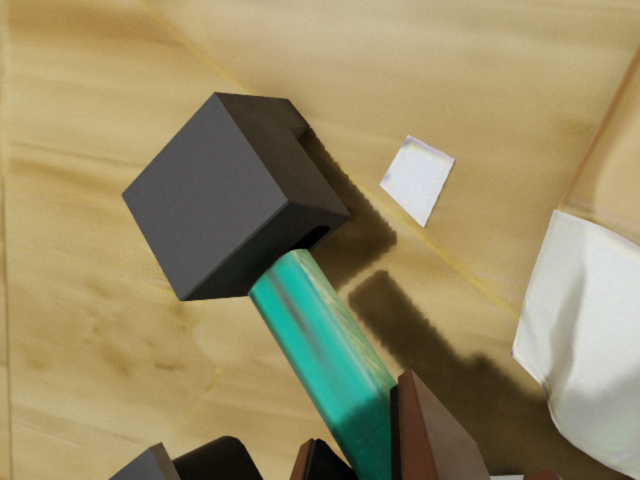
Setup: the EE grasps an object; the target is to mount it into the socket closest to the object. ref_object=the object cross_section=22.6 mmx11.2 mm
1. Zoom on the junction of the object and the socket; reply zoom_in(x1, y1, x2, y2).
zoom_in(140, 140, 480, 480)
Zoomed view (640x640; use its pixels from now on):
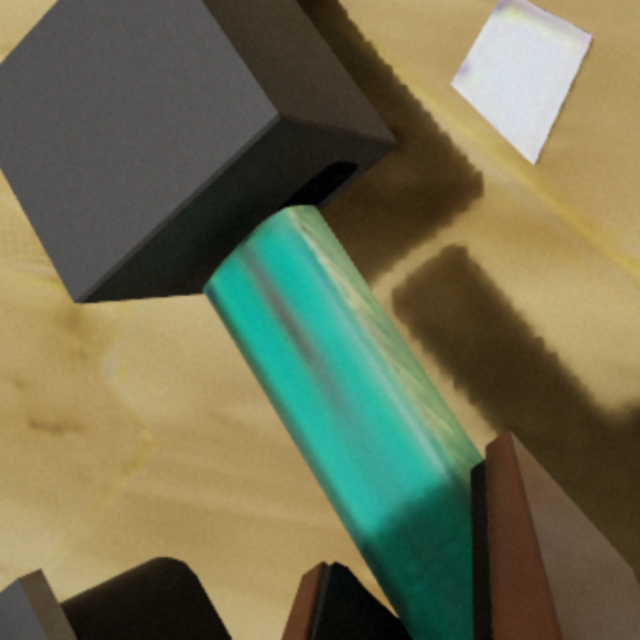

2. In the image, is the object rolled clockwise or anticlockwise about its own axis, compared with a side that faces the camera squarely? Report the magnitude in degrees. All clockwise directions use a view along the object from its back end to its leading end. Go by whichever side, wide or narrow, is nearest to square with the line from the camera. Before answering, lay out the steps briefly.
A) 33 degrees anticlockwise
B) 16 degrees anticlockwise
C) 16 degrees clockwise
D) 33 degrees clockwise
Across its leading end, its midline runs from [213, 280] to [295, 199]
Square to the camera, that would run from [196, 276] to [309, 205]
So it's rolled about 33° anticlockwise
Final answer: A

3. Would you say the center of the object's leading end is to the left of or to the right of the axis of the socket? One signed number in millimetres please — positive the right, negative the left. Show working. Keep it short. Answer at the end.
Leading end at [253, 240], socket at [301, 204]
Gap along the axis ≈ 3.2 mm
Pushed straight in, it lands at [243, 225]
Its miss has a component of 59.3 px to the left
Scale that way ≈ 6.02 px/mm
Offset = 59.3 / 6.02 = 9.9 mm
Final answer: -9.9

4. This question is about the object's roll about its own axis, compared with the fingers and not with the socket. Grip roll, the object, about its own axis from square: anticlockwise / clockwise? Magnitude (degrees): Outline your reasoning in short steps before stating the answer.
Across its leading end, its midline runs from [213, 280] to [295, 199]
Square in the fingers, that would run from [206, 280] to [302, 199]
So it's rolled about 11° anticlockwise
Final answer: 11 degrees anticlockwise

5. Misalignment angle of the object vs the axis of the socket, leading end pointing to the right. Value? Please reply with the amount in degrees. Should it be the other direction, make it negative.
0

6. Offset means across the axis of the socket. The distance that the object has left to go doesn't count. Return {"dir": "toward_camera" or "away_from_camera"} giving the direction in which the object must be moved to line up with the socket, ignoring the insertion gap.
{"dir": "away_from_camera"}

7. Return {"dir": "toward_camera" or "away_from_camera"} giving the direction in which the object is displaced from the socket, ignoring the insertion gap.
{"dir": "toward_camera"}

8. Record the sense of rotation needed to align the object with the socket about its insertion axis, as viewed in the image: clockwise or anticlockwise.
clockwise

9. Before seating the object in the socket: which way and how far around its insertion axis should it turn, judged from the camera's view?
clockwise 7°
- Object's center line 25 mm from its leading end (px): [335, 370]
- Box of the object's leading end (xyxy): [192, 198, 314, 283]
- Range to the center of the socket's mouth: 16.5 cm
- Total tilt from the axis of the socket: 1 degree
